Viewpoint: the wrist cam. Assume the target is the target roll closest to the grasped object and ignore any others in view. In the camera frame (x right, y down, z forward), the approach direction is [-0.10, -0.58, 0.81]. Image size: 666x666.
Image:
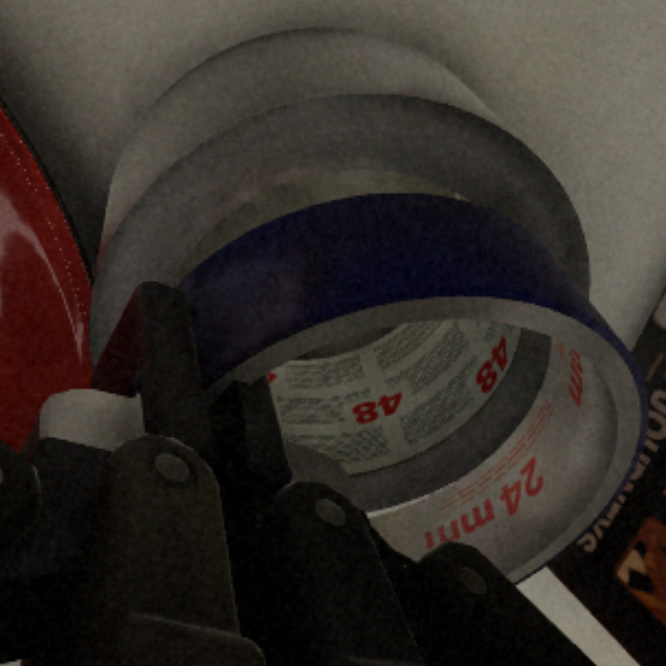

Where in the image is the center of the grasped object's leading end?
(355, 399)
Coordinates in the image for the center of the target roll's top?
(344, 345)
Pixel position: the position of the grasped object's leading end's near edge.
(297, 210)
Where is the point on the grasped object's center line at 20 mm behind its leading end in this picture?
(384, 480)
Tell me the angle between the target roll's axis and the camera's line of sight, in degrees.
36 degrees
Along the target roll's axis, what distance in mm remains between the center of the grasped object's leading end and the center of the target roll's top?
17.2 mm
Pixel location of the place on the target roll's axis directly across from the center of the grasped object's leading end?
(360, 397)
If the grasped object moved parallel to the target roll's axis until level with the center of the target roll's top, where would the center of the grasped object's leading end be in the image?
(339, 347)
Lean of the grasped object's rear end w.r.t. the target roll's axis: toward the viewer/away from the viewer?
Away
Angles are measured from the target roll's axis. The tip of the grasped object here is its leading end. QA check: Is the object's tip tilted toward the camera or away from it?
The tip is tilted 7° toward the camera.
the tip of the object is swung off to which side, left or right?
left
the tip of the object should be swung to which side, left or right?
right
